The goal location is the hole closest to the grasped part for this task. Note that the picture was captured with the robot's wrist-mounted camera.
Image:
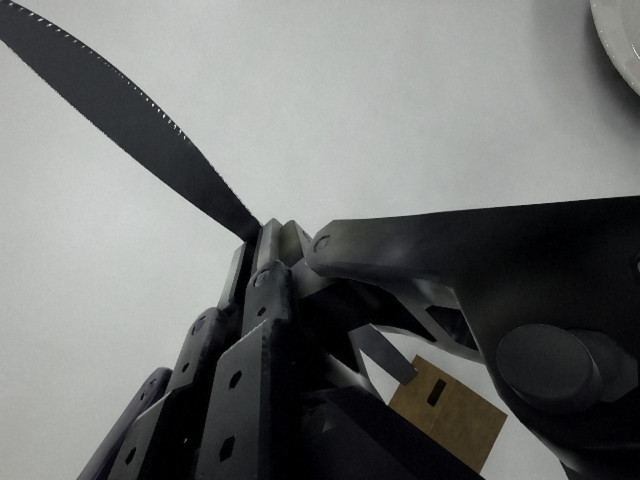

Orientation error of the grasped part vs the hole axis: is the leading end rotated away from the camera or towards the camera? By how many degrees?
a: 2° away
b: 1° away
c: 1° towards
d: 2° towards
d
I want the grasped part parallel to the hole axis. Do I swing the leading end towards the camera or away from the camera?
away
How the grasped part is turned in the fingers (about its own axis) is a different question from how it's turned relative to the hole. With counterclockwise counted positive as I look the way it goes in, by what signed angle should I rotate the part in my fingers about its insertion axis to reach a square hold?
-12°
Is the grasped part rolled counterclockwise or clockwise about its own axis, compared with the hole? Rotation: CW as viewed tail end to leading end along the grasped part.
clockwise
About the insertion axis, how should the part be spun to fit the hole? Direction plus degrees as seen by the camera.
CCW 14°
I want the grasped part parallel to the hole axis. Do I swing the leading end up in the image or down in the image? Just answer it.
up
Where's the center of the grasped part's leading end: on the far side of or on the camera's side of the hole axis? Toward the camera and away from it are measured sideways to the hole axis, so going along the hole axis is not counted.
far side
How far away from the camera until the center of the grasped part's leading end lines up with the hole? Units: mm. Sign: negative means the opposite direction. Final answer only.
-7.6
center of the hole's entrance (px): [436, 392]
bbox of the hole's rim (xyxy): [426, 377, 446, 407]
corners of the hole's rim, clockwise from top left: [439, 377], [446, 383], [433, 407], [426, 401]
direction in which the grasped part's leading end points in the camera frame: [0.66, 0.67, 0.35]
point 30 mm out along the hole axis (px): [400, 370]
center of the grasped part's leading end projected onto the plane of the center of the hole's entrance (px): [424, 386]
